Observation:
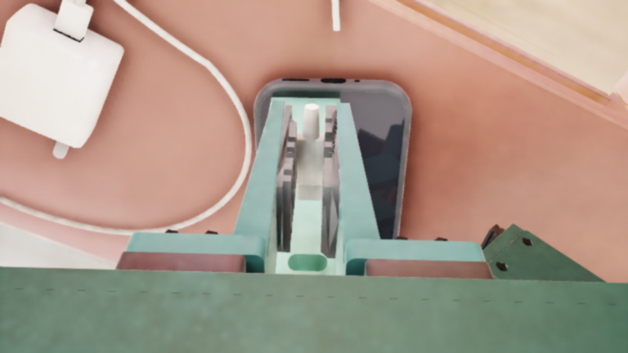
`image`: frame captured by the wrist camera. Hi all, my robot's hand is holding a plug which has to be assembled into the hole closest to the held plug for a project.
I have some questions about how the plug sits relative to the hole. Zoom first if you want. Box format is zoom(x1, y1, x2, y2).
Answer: zoom(190, 90, 440, 340)
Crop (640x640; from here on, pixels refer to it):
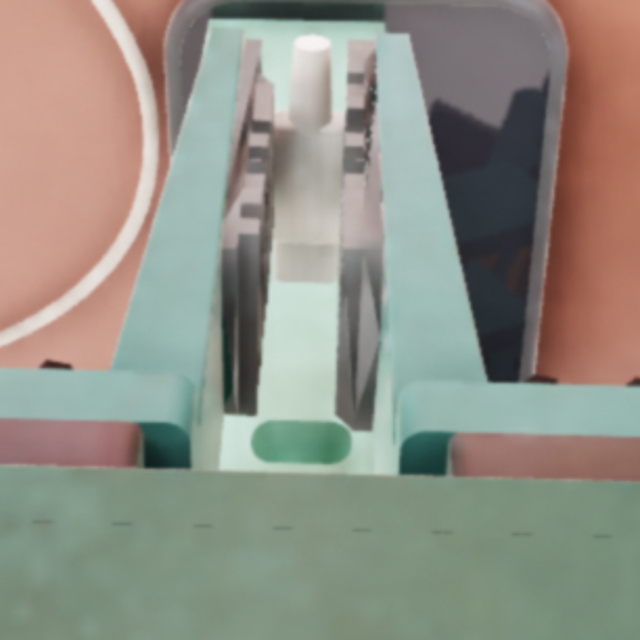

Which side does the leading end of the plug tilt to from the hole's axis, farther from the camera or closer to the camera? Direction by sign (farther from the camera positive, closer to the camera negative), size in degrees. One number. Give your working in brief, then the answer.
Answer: If it were straight, the plug would be seen about 53° from end-on
It's seen about 56° from end-on
Its tail end leans 56 - 53 = 3° farther from the camera, so its leading end points closer to the camera
Answer: -3

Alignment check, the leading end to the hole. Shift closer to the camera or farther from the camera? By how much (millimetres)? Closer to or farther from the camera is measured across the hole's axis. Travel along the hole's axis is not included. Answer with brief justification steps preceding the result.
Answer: Leading end at (305, 278), hole at (301, 441)
Gap along the axis ≈ 21.1 mm
Pushed straight in, it lands at (304, 399)
Its miss has a component of 42.3 px farther from the camera
Scale that way ≈ 4.95 px/mm
Offset = 42.3 / 4.95 = 8.5 mm
Answer: Closer, 8.5 mm
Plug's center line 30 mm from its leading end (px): (311, 74)
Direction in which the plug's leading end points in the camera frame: [-0.03, 0.85, 0.53]
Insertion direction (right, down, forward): [-0.01, 0.82, 0.58]
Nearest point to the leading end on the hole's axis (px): (301, 319)
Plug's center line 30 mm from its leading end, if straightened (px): (305, 80)
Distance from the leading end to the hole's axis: 8.5 mm
